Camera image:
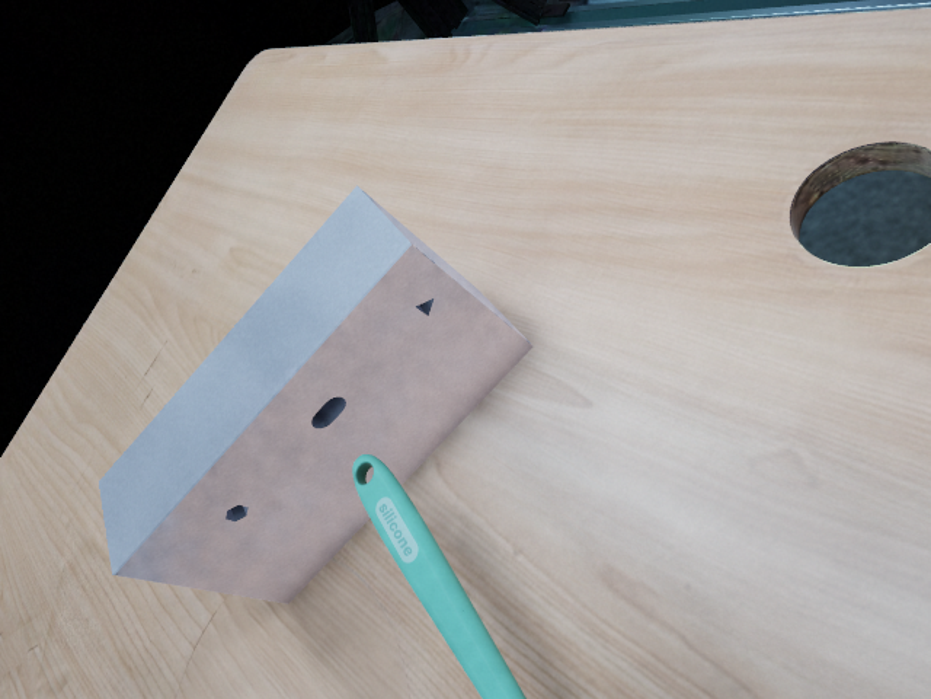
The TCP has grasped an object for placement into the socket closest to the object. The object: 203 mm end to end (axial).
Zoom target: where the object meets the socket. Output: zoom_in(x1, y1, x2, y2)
zoom_in(220, 300, 500, 580)
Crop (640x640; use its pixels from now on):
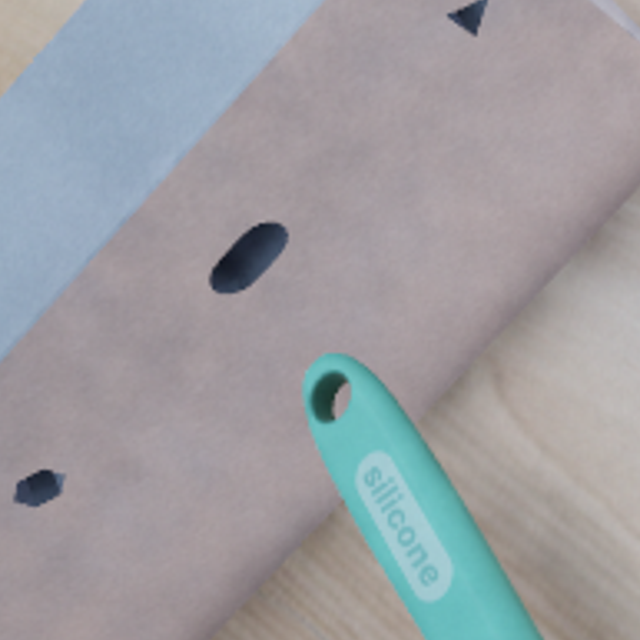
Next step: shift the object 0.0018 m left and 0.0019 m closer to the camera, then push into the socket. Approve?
No. That move goes the wrong way. Swing the object's back end 5.8° closer to the camera, pivoting on its leading end. Shift the object 0.0018 m left and 0.0019 m farther from the camera. Then slide it straight in.
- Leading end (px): (319, 362)
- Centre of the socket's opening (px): (249, 258)
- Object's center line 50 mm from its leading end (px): (480, 631)
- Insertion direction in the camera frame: [-0.48, -0.56, 0.68]
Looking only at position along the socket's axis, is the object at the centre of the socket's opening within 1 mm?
No
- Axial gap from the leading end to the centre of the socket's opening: 0.0285 m
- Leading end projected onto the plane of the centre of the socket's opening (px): (255, 245)
